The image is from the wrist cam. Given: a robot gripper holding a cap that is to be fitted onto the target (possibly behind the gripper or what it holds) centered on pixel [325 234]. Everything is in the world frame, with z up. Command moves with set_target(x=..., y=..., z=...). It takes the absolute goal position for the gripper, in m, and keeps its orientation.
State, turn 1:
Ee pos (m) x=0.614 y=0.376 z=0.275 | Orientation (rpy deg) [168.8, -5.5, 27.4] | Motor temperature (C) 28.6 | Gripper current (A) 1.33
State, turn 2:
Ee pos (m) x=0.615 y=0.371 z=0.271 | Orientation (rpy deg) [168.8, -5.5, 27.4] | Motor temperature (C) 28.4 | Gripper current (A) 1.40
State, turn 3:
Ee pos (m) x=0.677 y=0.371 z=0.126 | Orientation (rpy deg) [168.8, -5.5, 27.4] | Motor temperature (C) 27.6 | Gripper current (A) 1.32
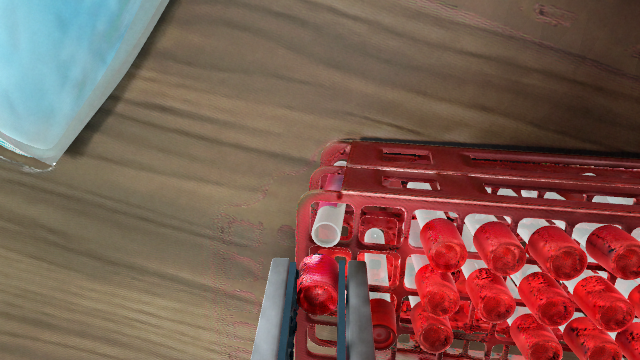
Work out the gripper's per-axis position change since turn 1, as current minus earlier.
x=0.063 y=-0.005 z=-0.149
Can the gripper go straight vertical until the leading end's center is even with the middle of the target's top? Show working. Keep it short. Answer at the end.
Now at x=0.677 y=0.371 z=0.126
Move by x=0.000 y=0.000 z=-0.018
x: 0.677 + 0.000 = 0.677
y: 0.371 + 0.000 = 0.371
z: 0.126 - 0.018 = 0.108
Answer: set_target(x=0.677, y=0.371, z=0.108)
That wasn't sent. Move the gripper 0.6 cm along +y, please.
set_target(x=0.677, y=0.377, z=0.126)
